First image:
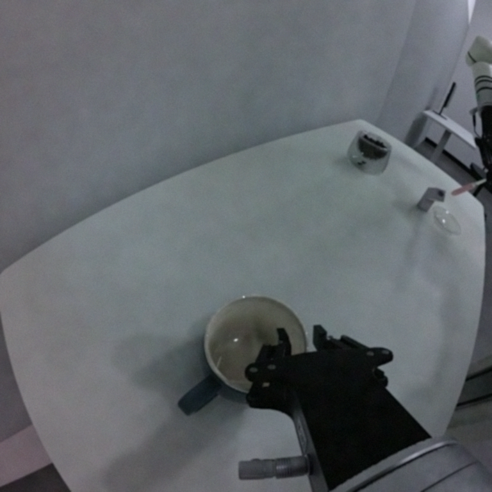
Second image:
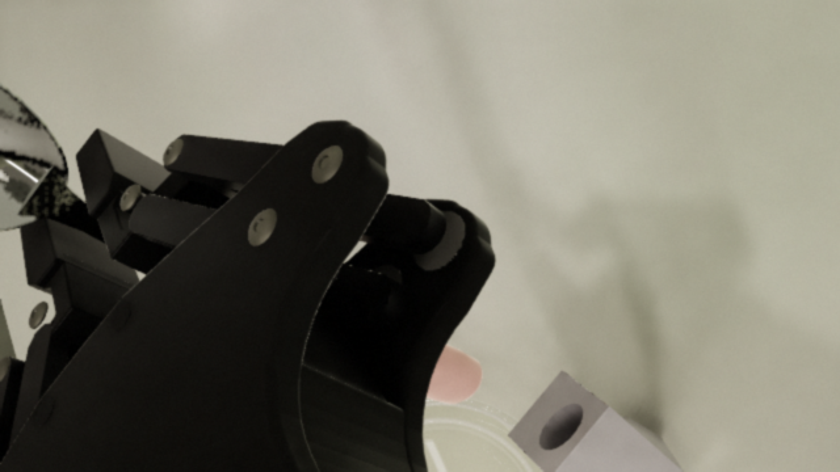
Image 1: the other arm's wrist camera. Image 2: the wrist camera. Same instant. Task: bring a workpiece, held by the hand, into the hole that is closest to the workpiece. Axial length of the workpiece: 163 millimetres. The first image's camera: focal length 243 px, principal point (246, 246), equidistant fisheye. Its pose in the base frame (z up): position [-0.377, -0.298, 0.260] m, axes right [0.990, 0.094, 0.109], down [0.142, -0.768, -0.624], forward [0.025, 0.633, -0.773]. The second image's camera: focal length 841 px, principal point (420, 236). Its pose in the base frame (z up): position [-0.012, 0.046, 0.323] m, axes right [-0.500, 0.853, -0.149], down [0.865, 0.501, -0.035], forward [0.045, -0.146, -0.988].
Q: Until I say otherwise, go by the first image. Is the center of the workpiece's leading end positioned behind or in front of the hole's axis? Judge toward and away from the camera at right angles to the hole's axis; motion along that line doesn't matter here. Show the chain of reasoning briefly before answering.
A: The first image: leading end at (452, 194), hole at (440, 193)
The second image: leading end at (471, 385), hole at (561, 426)
Let g be the gap along the axis, d the offset away from the first image's camera, and s the offset downward in the first image
s ≈ -0.8 mm
In the first image it looks 25.4 mm out along the axis: 0.55 g + 0.83 d = 25.4
In the second image it looks 24.8 mm out along the axis: 0.74 g - 0.12 d + 0.66 s = 24.8
Solving: g = 35.4 mm, d = 7.2 mm
So: behind
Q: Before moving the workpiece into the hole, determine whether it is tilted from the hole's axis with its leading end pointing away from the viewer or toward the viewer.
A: toward
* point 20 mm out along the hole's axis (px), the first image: (445, 194)
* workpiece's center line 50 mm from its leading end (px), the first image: (468, 187)
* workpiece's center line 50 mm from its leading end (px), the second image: (354, 335)
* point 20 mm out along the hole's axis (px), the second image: (519, 391)
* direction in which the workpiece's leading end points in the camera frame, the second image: [0.57, 0.36, 0.74]
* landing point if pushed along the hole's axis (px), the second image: (550, 448)
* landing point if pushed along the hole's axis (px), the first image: (443, 193)
